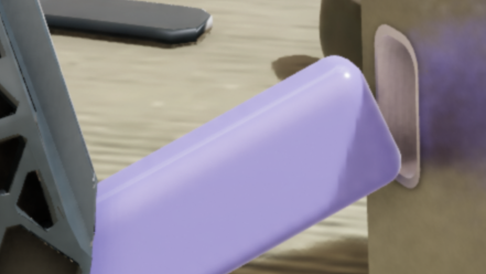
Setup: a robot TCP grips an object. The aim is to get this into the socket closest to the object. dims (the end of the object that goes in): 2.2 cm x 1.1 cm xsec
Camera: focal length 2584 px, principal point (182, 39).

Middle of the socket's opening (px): (397, 106)
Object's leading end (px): (377, 109)
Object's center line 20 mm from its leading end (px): (266, 170)
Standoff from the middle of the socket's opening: 4 mm
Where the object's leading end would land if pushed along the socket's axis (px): (398, 103)
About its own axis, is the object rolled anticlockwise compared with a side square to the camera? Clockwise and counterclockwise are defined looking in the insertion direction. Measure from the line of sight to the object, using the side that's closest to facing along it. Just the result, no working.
No
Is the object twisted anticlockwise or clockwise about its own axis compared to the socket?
Anticlockwise
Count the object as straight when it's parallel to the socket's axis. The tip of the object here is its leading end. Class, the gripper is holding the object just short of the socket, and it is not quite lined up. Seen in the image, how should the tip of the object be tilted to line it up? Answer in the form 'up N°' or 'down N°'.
down 15.3°
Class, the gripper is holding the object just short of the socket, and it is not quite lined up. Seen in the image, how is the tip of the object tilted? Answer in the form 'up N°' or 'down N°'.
up 15.3°
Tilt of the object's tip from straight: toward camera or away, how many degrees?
Toward, 17.2°
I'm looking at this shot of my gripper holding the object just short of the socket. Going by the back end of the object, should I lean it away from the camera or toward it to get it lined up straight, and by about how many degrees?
Toward the camera, 17.2°
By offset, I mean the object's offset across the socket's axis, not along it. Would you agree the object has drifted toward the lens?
Yes
